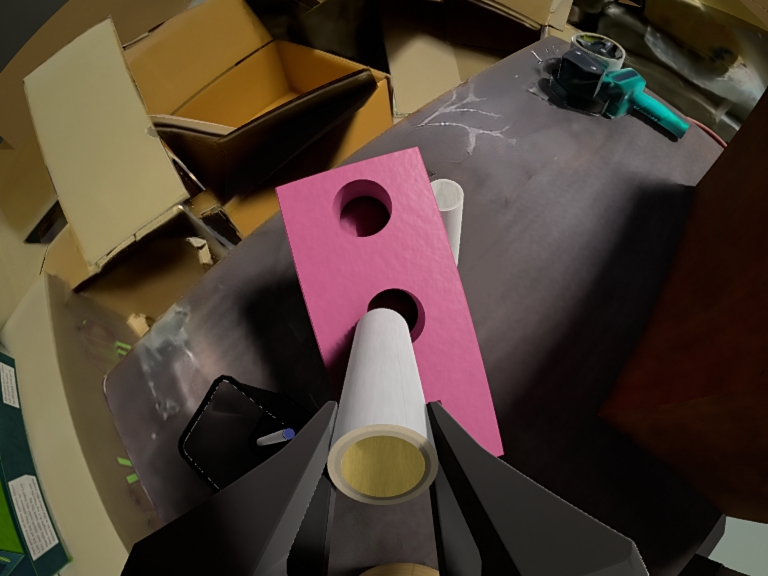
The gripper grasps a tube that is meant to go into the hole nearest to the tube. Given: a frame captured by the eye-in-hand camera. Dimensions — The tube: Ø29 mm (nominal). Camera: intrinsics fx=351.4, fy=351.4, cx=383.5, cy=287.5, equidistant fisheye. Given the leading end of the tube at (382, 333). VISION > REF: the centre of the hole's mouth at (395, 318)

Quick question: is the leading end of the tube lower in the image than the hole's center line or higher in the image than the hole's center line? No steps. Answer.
Lower
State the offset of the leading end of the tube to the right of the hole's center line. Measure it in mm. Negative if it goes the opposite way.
-7.2
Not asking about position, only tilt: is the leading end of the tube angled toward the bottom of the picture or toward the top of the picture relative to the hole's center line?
Up
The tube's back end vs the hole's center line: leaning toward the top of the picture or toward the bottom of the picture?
Down
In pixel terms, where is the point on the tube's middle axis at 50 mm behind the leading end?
(382, 373)
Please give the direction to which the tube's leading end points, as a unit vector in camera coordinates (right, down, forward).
[-0.01, -0.20, 0.98]
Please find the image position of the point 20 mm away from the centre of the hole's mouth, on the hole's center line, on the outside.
(396, 322)
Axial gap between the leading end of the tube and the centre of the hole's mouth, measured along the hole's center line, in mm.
Hard to tell from nearly end-on: about 0 to 7 mm. A side view would help.
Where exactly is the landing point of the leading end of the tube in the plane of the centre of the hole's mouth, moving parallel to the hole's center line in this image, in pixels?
(382, 333)
